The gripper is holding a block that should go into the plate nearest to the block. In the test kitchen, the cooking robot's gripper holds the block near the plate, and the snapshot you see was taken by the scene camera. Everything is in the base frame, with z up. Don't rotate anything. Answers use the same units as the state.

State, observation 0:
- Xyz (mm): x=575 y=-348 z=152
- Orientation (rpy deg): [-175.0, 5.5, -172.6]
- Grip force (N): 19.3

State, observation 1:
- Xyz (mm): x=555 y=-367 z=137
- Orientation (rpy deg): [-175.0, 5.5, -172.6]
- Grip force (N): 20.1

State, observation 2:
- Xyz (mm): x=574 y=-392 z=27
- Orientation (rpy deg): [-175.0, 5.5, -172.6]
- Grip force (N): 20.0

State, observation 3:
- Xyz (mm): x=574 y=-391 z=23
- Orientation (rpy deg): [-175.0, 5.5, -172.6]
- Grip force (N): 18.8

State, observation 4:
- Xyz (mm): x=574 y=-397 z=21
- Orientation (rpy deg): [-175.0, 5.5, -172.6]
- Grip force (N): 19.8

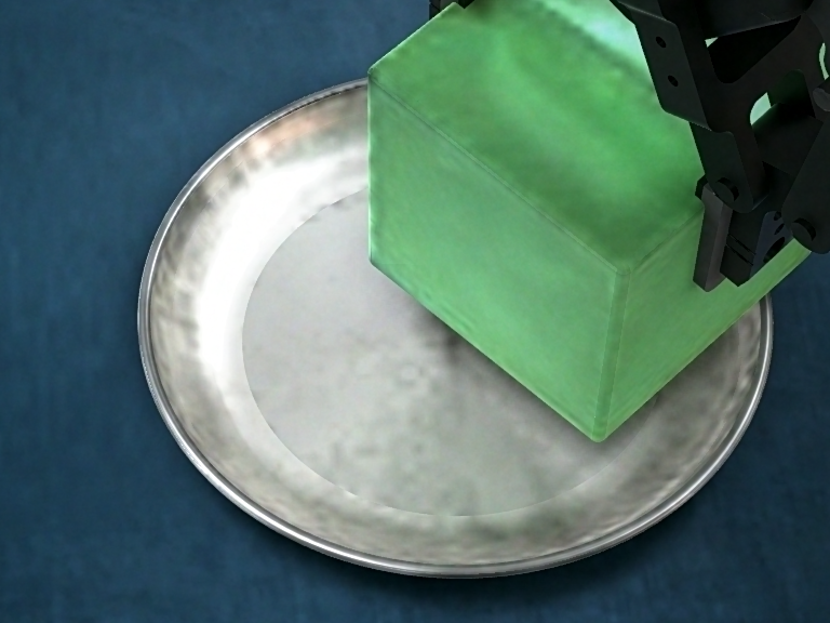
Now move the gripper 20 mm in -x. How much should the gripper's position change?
x=-20 y=0 z=0
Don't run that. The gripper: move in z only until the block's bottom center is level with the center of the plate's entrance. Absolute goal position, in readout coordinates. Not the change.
x=574 y=-397 z=14
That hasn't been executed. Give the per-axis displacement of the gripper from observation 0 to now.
x=-1 y=-49 z=-131
